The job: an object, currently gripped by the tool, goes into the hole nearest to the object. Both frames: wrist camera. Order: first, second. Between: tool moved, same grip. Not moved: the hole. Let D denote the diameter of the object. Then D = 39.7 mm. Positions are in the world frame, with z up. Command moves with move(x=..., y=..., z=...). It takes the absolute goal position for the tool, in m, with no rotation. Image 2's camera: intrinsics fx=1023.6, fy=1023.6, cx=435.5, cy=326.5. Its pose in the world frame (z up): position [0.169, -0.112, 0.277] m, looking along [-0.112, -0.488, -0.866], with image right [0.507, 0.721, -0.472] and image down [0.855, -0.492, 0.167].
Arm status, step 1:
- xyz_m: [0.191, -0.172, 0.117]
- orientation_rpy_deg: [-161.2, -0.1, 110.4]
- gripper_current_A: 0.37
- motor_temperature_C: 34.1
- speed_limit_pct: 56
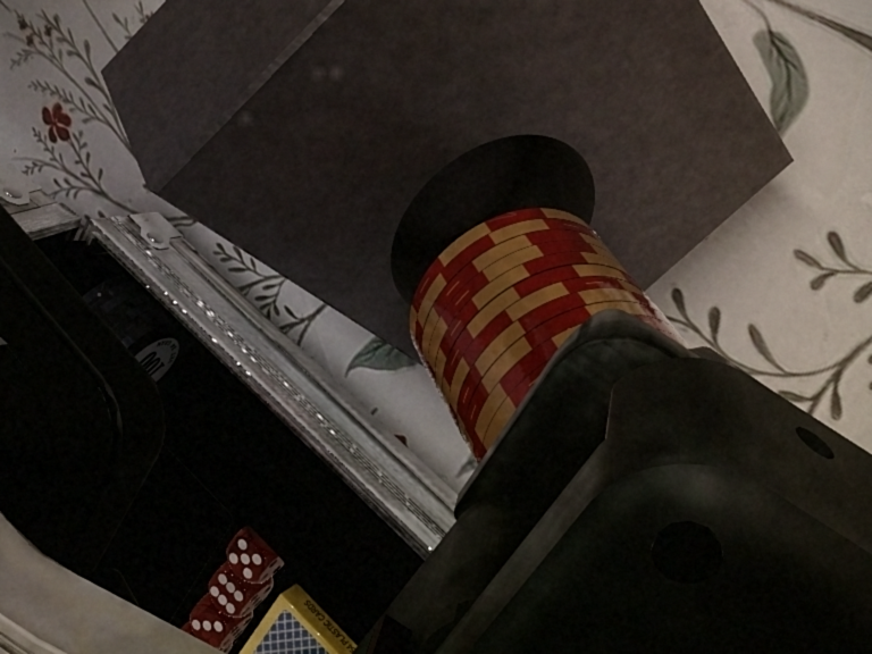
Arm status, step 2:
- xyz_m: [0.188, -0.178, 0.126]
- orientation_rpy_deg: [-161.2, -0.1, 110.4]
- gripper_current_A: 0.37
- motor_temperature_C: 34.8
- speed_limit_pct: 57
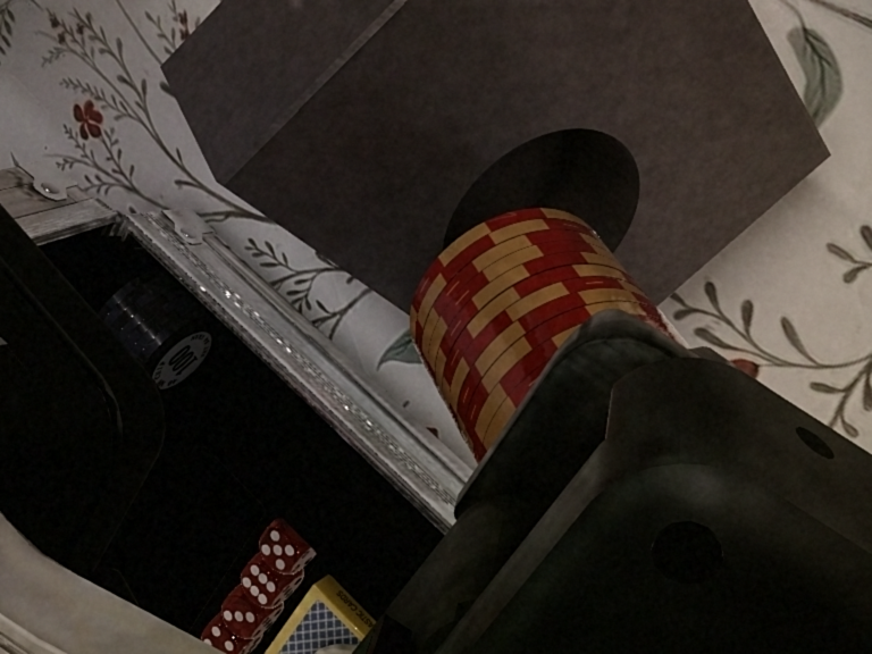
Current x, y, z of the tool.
[0.188, -0.178, 0.126]
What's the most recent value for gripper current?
0.37 A
